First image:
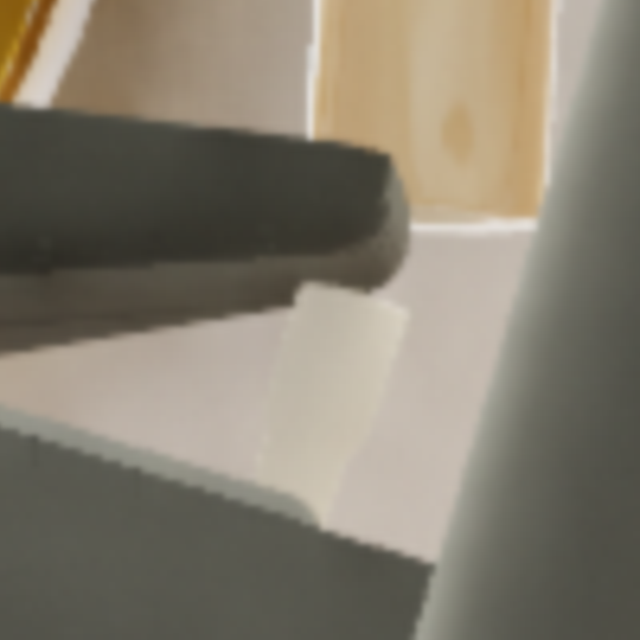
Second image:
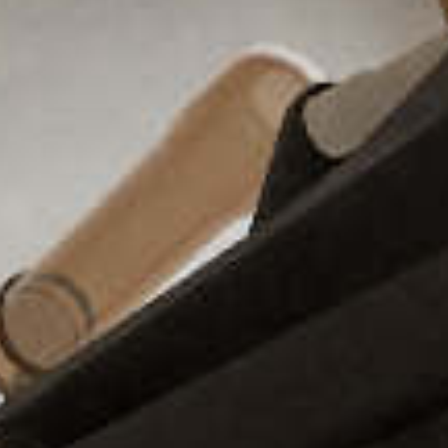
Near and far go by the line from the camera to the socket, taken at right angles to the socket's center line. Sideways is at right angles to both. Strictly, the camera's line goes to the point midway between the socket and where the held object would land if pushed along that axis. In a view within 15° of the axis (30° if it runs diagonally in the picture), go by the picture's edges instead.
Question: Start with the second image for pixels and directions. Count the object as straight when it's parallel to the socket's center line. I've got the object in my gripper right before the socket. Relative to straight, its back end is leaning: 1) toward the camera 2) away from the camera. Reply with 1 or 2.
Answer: 2
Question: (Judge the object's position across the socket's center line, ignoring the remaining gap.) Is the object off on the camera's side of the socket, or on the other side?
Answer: the camera's side
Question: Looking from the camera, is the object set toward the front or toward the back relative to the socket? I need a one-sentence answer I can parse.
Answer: It is set toward the front.
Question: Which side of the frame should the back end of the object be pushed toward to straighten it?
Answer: Left
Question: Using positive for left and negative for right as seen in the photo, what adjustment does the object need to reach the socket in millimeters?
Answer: +3.2 mm
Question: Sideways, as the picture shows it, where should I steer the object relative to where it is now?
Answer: Further left
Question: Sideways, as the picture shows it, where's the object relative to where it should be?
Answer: Too far right
